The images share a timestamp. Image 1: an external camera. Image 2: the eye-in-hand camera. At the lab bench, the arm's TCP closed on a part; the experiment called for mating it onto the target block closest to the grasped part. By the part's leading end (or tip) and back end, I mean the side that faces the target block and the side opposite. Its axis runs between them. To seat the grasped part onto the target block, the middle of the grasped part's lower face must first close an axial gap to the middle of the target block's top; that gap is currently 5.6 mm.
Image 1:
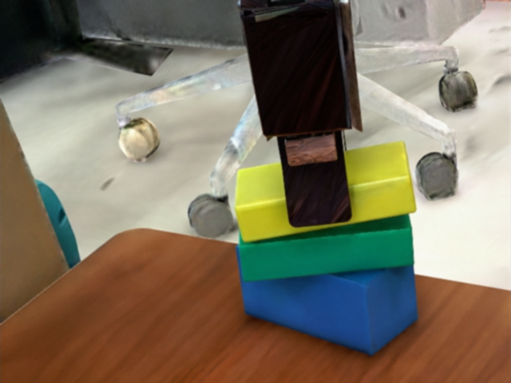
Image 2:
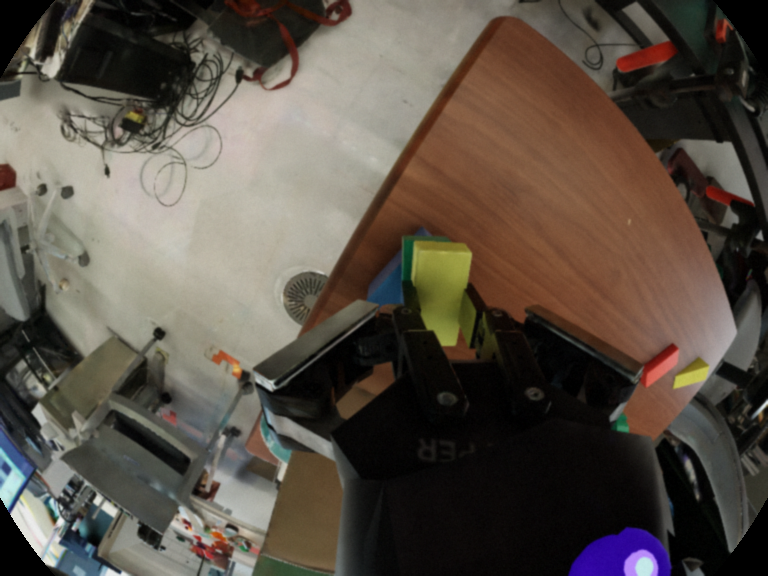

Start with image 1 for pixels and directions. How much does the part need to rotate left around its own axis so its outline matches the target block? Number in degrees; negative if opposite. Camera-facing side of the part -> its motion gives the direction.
-2

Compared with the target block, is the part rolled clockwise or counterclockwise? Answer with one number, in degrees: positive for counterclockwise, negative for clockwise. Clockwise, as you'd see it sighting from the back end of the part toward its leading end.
-2

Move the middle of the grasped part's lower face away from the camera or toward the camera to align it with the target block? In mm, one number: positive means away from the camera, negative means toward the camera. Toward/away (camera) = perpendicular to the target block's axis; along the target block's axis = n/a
+4.6

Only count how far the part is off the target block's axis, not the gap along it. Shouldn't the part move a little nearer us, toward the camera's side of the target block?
No

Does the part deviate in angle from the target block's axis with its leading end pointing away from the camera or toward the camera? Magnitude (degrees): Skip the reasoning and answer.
away, 1°

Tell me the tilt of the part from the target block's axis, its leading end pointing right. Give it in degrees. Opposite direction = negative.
+5

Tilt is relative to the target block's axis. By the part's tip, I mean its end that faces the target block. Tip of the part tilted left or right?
Right
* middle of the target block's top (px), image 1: [323, 218]
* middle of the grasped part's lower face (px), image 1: [328, 209]
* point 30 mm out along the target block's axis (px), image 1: [315, 141]
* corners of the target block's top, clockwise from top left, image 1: [238, 209], [404, 192], [412, 227], [238, 246]
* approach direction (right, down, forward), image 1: [0.11, 0.90, 0.43]
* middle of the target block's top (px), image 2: [425, 289]
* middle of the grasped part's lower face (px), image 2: [434, 290]
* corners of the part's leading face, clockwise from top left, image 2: [413, 239], [465, 242], [451, 332], [406, 331]
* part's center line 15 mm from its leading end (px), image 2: [438, 303]
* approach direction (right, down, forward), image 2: [0.02, -0.38, 0.92]
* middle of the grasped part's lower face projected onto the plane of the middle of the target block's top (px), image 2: [433, 286]
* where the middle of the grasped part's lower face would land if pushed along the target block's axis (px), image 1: [330, 223]

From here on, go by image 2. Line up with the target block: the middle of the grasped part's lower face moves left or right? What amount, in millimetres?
left, 5.1 mm

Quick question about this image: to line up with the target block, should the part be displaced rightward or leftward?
It should be displaced leftward.
